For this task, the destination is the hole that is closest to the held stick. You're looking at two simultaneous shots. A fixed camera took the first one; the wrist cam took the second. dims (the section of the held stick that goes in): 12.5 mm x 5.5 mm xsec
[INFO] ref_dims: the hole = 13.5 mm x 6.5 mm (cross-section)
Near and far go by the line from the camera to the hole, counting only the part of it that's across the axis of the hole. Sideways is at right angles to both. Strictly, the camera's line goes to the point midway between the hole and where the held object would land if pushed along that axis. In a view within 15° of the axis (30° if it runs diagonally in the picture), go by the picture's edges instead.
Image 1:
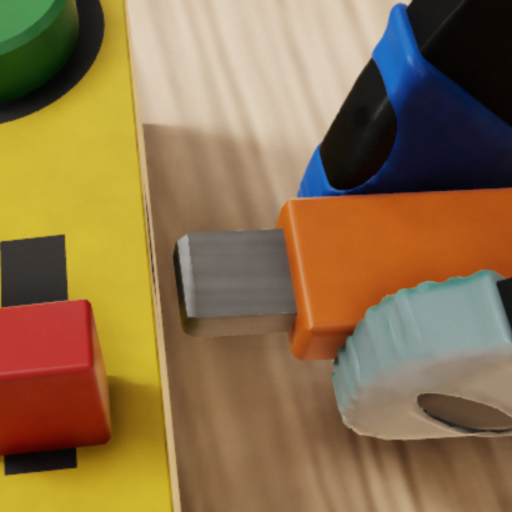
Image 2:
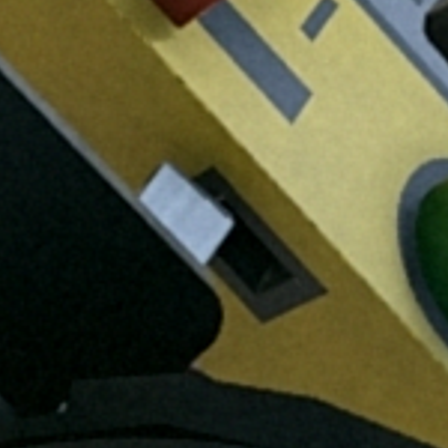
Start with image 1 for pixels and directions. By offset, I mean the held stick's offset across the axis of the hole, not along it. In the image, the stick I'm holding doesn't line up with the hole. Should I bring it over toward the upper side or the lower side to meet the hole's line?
upper
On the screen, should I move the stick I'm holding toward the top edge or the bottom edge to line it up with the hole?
top
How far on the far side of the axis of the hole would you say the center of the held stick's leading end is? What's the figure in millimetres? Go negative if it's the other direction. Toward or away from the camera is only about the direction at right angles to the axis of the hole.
-10.1
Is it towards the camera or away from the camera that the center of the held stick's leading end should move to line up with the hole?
Away
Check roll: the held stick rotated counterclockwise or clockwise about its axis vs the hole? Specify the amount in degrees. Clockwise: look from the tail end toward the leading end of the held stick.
8° counterclockwise
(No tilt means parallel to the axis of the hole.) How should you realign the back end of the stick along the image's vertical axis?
Tilt it up
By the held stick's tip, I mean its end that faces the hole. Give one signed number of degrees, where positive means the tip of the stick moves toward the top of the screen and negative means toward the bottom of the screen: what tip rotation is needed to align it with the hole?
-3
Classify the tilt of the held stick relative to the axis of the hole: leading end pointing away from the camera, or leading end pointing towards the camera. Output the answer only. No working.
Towards
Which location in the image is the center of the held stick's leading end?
x=178, y=285
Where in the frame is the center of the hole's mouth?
x=150, y=242
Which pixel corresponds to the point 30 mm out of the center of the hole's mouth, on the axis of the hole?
x=371, y=217
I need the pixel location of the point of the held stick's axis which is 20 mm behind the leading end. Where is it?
x=331, y=277
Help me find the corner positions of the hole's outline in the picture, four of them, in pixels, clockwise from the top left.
x=143, y=182, x=148, y=217, x=156, y=303, x=152, y=269
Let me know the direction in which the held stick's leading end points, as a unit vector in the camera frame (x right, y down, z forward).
[-0.99, 0.07, -0.12]
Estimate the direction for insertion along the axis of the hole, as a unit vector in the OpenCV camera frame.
[-0.99, 0.11, 0.03]
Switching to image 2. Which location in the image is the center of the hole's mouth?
x=238, y=246
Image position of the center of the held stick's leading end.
x=195, y=192
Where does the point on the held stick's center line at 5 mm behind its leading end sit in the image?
x=176, y=218
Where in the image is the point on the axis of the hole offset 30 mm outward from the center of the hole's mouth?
x=136, y=402
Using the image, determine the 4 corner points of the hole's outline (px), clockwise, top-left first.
x=187, y=218, x=219, y=199, x=290, y=276, x=256, y=293
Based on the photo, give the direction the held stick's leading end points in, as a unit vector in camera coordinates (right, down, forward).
[0.52, -0.56, 0.65]
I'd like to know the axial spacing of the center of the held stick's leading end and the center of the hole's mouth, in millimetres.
3.2
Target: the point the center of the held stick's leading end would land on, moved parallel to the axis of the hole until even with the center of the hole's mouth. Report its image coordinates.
x=205, y=178
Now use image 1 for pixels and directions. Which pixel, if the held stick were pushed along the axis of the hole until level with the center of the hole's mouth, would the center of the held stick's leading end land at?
x=154, y=288
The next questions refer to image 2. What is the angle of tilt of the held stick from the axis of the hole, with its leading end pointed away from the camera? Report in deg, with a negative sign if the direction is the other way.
-9
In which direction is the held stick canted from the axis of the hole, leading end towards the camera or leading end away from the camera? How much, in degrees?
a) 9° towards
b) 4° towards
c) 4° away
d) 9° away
a
